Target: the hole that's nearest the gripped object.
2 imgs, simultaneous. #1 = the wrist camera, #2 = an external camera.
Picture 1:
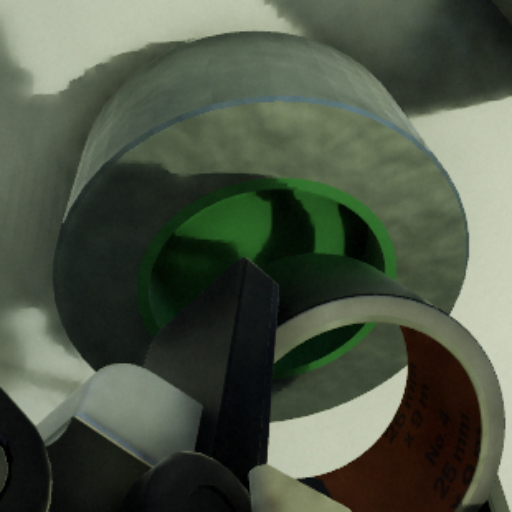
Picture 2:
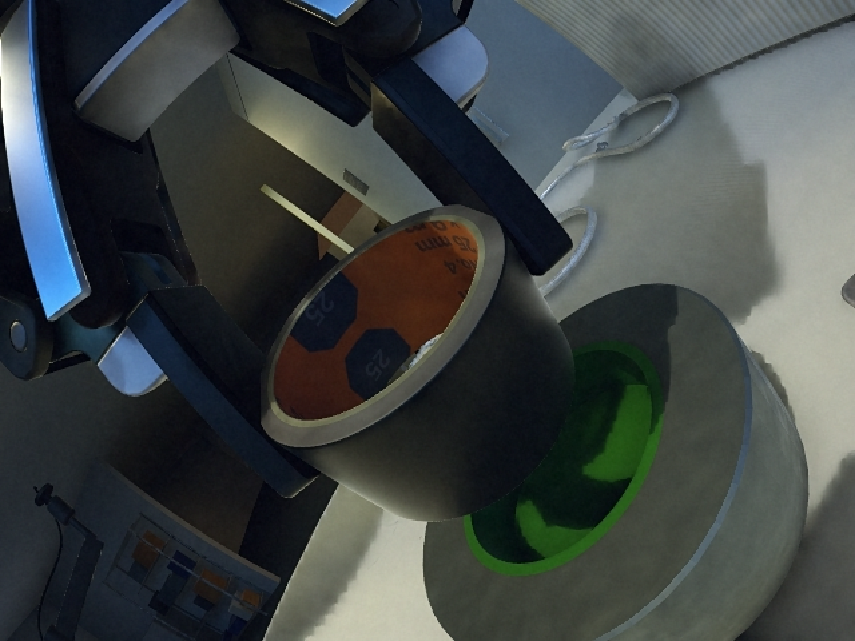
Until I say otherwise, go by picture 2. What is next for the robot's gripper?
Tilt the gripped object's rear end 8 degrees toward the bottom of the picture and 23 degrees to the far side, pivoting on its leading end. Shift the gripped object 2.7 mm toward the top of the picture and 3.2 mm to the far side. Then guide it straight in.
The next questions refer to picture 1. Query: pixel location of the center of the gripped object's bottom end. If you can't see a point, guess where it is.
x=309, y=378
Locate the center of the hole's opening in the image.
x=269, y=290
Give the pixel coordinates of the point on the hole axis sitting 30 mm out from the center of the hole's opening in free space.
x=290, y=403
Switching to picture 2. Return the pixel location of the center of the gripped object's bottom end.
x=452, y=399
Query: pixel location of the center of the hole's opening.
x=549, y=449
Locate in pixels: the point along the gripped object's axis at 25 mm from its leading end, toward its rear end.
x=364, y=309
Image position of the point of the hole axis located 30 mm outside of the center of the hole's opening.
x=438, y=372
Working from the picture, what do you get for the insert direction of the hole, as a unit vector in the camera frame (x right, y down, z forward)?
[0.79, 0.59, 0.19]
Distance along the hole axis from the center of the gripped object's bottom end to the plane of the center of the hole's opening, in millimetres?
25.8 mm
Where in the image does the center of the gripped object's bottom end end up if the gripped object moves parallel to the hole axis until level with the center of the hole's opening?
x=549, y=464
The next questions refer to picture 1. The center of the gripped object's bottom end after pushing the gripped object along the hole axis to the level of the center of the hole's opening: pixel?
x=288, y=285
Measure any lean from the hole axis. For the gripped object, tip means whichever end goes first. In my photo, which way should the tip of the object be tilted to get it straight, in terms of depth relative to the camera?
Toward the camera
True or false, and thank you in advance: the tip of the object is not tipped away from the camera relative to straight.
False
